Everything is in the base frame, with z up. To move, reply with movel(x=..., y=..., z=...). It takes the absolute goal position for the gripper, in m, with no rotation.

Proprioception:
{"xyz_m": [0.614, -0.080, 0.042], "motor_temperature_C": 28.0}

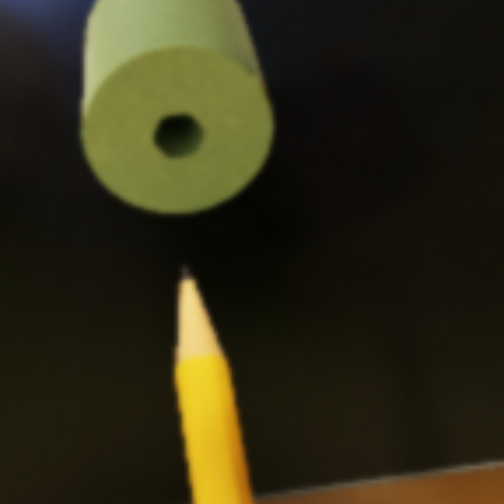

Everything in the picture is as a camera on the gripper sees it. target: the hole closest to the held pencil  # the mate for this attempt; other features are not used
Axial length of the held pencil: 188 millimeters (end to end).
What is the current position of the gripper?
[0.614, -0.080, 0.042]

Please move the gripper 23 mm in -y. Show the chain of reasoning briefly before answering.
Now at [0.614, -0.080, 0.042]
Move by [0.000, -0.023, 0.000]
x: 0.614 + 0.000 = 0.614
y: -0.080 - 0.023 = -0.103
z: 0.042 + 0.000 = 0.042
Answer: movel(x=0.614, y=-0.103, z=0.042)

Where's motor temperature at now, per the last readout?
28.0 C
